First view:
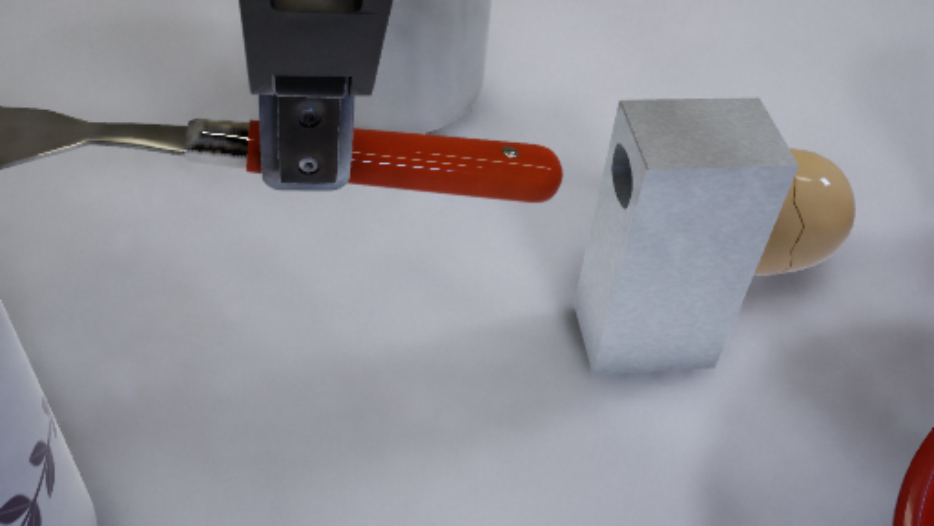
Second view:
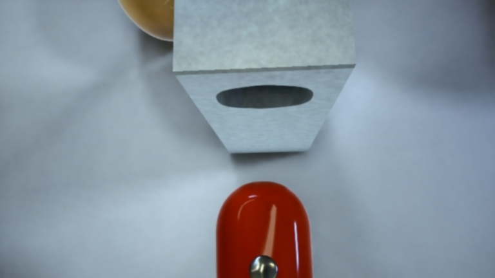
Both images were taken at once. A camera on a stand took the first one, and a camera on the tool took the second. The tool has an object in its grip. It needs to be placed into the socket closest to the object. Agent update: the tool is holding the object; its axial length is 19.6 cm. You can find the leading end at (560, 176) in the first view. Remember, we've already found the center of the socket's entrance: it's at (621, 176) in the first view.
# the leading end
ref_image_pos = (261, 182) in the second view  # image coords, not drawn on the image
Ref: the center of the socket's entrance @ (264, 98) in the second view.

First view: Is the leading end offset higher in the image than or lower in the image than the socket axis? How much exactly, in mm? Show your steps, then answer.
Leading end at (560, 176), socket at (621, 176)
Gap along the axis ≈ 17.4 mm
Pushed straight in, it lands at (620, 174)
Its miss has a component of 1.6 px up in the image
Scale that way ≈ 3.54 px/mm
Offset = 1.6 / 3.54 = 0.5 mm
So: 0.5 mm higher

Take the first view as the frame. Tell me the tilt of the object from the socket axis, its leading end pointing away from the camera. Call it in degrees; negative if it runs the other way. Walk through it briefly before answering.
If it were straight, the object would be seen about 76° from end-on
It's seen about 70° from end-on
Its back end leans 76 - 70 = 6° toward the camera, so its leading end points away from the camera
So: 6

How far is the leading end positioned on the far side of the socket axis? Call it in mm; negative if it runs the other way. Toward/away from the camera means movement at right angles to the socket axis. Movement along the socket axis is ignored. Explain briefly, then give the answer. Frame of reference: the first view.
The first view: leading end at (560, 176), socket at (621, 176)
The second view: leading end at (261, 182), socket at (264, 98)
Let g be the gap along the axis, d the offset away from the first view's camera, and s the offset downward in the first view
s ≈ -0.5 mm
In the first view it looks 16.9 mm out along the axis: 0.95 g + 0.3 d = 16.9
In the second view it looks -1.1 mm across the axis (right is positive): -0.75 d + 0.66 s = -1.1
Solving: g = 17.5 mm, d = 1.0 mm
So: 1.0

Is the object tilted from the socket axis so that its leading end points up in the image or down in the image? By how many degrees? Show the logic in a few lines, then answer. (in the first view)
Leading end at (560, 176)
50 mm back along its center line: (385, 160)
If it were straight, that would be at (383, 180)
The difference has a component of 20.3 px up in the image
At about 3.71 px/mm, that's 20.3 / 3.71 = 5.5 mm
Its back end leans asin(5.5 / 50) = 6° that way, so its leading end points down in the image
So: 6 deg down
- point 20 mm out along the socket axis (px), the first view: (552, 177)
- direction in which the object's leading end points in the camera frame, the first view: [0.97, 0.06, 0.25]
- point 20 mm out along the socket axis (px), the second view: (267, 195)
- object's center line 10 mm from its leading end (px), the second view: (263, 233)
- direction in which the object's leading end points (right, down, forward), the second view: [-0.02, -0.94, 0.35]
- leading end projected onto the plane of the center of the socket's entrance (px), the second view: (259, 98)
